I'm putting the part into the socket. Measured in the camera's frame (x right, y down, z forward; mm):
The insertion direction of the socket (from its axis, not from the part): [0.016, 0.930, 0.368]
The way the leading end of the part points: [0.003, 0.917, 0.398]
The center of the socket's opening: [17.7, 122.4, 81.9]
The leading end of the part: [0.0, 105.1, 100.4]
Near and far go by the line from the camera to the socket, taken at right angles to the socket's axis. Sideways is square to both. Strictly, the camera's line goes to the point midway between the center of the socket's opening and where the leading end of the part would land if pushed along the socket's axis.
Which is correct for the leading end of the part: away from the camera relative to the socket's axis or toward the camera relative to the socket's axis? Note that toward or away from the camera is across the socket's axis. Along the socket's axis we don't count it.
away
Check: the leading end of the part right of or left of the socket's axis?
left
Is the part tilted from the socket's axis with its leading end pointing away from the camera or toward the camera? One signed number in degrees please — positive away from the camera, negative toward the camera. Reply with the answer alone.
1.7
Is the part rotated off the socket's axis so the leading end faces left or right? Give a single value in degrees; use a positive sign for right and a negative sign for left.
-1.0
